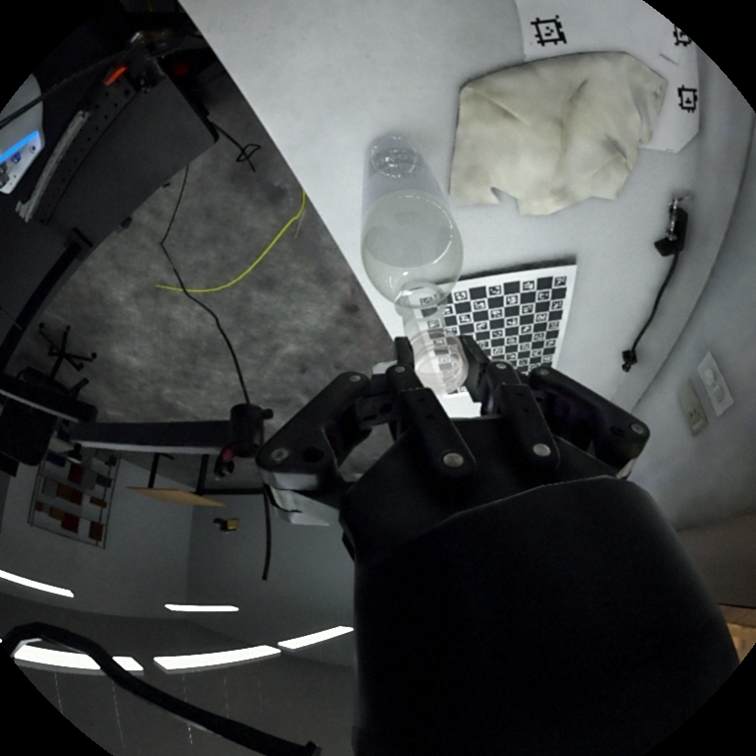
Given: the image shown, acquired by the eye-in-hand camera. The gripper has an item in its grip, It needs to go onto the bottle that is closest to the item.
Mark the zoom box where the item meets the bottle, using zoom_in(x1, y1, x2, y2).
zoom_in(370, 260, 500, 390)
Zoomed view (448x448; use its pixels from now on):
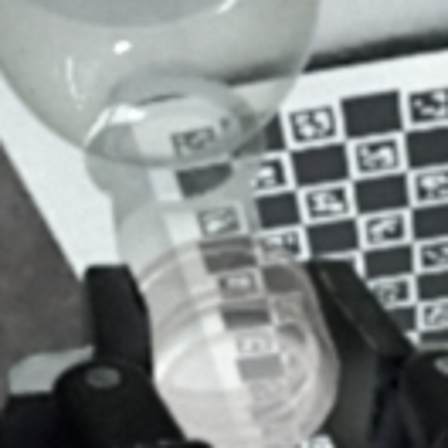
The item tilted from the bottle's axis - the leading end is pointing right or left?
left
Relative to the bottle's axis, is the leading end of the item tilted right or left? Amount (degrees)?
left, 4°
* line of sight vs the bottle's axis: 45°
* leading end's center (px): [218, 316]
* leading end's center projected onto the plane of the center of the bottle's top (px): [196, 180]
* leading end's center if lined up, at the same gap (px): [196, 295]
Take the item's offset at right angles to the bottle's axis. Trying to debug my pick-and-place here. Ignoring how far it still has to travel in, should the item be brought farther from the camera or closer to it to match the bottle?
Closer
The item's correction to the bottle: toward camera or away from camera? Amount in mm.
Toward camera, 6 mm.
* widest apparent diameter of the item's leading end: 196 px
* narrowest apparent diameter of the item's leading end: 154 px
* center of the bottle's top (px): [176, 158]
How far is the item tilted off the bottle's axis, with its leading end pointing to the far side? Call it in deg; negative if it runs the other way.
15
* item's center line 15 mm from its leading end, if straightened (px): [230, 396]
